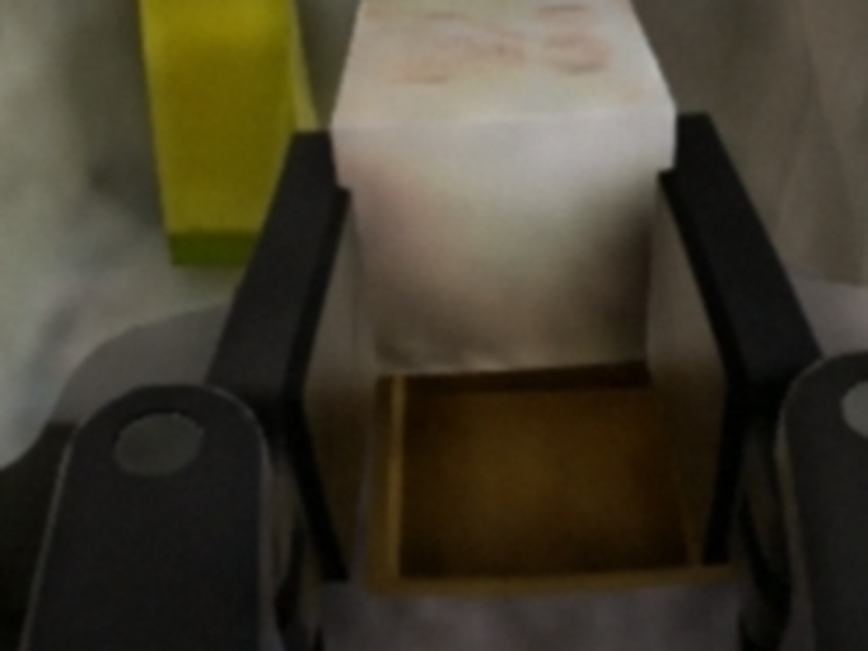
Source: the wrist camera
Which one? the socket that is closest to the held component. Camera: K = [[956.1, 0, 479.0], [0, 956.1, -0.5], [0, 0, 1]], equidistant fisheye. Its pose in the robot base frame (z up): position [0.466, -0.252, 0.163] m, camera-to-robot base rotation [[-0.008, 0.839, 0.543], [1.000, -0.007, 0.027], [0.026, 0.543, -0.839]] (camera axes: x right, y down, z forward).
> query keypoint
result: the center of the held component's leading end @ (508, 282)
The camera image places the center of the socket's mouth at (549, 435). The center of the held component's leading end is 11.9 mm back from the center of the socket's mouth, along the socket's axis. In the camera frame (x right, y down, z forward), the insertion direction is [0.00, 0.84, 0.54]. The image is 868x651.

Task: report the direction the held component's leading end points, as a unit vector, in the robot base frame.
[0.98, 0.05, 0.19]

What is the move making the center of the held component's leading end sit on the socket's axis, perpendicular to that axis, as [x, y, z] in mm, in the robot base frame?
[0.0, 4.2, 12.4]

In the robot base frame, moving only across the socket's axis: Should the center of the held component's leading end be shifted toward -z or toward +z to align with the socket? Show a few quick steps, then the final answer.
Move to the right ≈ 5.6 mm, along [0.00, 0.99, 0.12]
Move further from the camera ≈ -11.9 mm, along [0.00, 0.12, -0.99]
z: 5.6 × 0.12 + -11.9 × -0.99 = 12.5 mm
Final answer: +z

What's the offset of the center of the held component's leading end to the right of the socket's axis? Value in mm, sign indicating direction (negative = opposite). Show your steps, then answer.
Leading end at (508, 282), socket at (549, 435)
Gap along the axis ≈ 11.9 mm
Pushed straight in, it lands at (505, 346)
Its miss has a component of 49.7 px to the left
Scale that way ≈ 8.89 px/mm
Offset = 49.7 / 8.89 = 5.6 mm
Final answer: -5.6

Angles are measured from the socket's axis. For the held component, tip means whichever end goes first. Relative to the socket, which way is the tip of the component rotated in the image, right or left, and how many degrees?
Right, 4 degrees

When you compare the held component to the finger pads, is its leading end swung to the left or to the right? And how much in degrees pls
0°

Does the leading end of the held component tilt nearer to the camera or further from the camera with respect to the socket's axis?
nearer

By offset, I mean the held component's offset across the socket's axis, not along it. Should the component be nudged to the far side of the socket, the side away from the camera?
No

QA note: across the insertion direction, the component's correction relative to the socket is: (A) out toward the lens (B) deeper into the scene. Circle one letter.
A
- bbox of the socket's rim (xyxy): [385, 309, 728, 578]
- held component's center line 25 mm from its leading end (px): (498, 76)
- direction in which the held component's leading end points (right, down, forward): [0.05, 0.93, 0.37]
